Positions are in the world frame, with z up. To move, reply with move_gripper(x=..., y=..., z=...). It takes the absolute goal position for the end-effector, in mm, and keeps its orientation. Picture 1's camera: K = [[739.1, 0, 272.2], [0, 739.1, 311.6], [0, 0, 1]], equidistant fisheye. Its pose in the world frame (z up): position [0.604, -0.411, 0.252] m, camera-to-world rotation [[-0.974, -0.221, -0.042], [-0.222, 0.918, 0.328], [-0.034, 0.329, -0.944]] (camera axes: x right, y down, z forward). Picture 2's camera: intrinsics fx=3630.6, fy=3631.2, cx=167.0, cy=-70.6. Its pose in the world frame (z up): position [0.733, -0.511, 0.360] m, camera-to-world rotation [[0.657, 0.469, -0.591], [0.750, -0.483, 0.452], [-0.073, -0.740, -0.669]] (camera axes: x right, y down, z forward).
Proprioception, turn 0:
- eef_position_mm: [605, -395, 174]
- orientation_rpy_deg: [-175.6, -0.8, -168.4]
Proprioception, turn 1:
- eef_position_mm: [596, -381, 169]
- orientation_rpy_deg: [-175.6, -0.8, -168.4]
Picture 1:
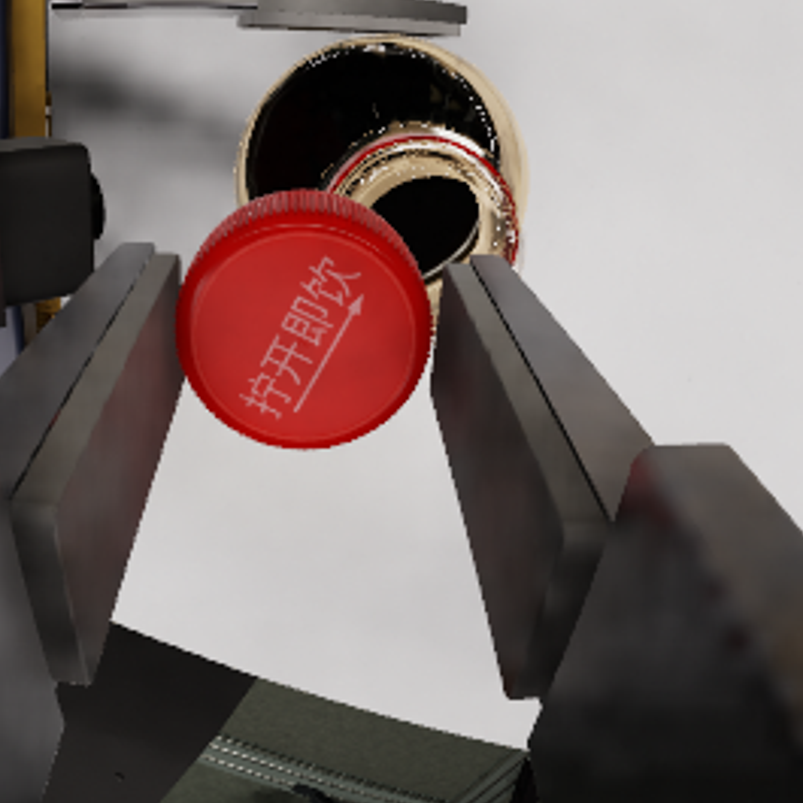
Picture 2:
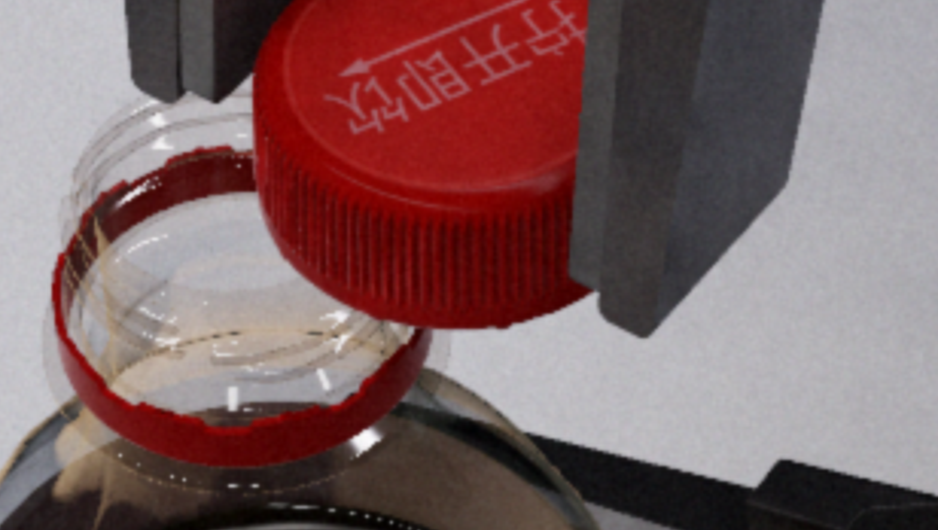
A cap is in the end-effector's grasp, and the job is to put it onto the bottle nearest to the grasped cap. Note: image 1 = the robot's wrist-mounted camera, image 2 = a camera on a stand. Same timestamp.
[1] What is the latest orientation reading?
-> [-175.6, -0.8, -168.4]
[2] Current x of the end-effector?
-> 596 mm
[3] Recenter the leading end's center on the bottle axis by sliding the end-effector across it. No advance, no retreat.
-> move_gripper(x=580, y=-390, z=169)
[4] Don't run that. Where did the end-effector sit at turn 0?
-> [605, -395, 174]
